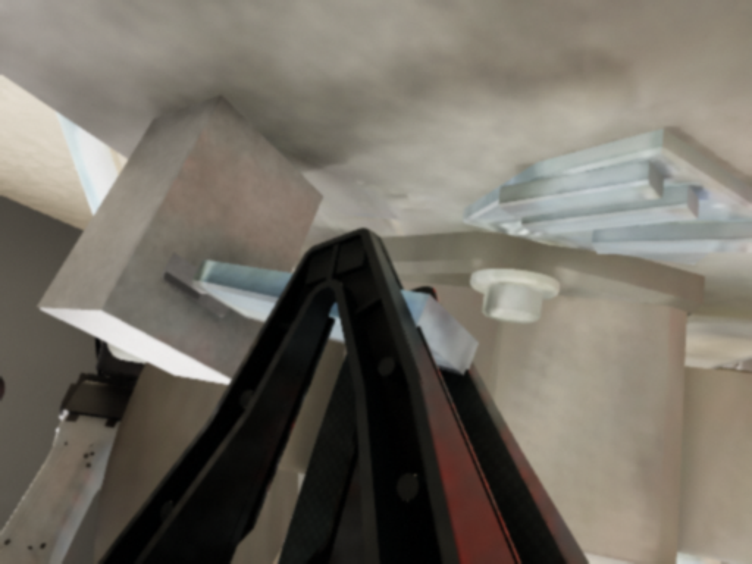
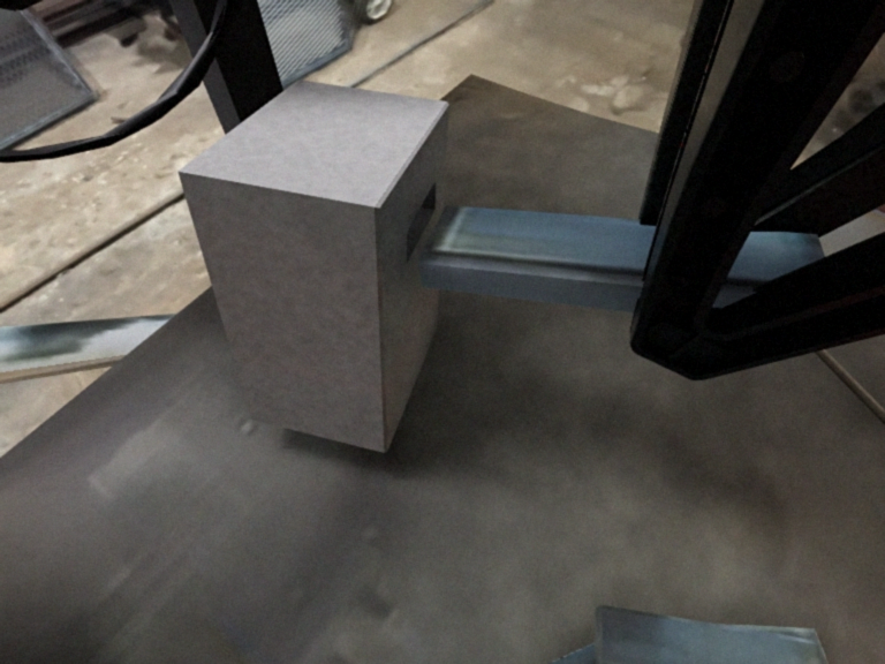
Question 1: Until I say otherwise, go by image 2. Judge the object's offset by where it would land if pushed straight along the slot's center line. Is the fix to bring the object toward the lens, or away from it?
Away from the lens, 2.9 mm.
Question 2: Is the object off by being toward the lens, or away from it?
Toward the lens, 2.9 mm.
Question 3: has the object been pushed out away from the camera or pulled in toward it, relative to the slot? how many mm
pulled in toward the camera, 2.9 mm
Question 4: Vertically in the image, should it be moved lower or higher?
Higher
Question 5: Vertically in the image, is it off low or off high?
Low
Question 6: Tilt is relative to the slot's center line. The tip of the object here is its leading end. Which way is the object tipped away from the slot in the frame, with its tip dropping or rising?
dropping
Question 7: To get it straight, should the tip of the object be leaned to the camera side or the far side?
Lean it 6° to the camera side.
